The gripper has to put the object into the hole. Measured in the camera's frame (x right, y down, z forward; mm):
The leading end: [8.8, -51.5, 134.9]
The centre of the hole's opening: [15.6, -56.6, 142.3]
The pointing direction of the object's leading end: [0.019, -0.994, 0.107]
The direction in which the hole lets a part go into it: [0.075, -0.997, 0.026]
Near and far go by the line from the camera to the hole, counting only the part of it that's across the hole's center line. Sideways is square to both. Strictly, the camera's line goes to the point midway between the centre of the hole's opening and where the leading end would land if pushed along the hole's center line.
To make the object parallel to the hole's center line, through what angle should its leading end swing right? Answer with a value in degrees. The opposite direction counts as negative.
+3
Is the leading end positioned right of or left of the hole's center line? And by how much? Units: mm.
5.9 mm left
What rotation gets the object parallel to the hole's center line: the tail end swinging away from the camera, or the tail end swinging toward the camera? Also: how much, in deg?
5 degrees away
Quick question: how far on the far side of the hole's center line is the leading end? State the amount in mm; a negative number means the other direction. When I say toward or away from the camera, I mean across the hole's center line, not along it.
-7.7
